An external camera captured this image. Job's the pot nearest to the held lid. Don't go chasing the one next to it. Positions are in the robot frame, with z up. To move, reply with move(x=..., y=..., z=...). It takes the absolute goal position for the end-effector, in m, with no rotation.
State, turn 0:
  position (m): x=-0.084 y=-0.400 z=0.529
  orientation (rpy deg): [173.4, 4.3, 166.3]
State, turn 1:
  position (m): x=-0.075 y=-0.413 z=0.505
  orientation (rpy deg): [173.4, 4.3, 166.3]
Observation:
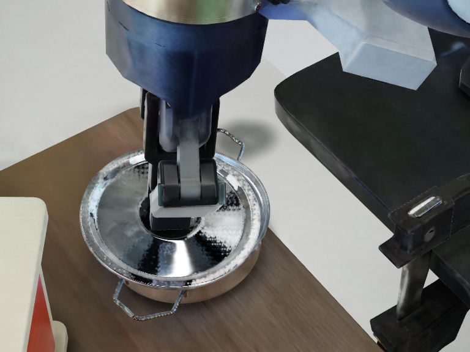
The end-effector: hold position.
move(x=-0.075, y=-0.413, z=0.505)
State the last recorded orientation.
[173.4, 4.3, 166.3]
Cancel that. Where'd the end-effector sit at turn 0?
x=-0.084 y=-0.400 z=0.529
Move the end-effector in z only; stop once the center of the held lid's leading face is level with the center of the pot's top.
move(x=-0.075, y=-0.413, z=0.495)
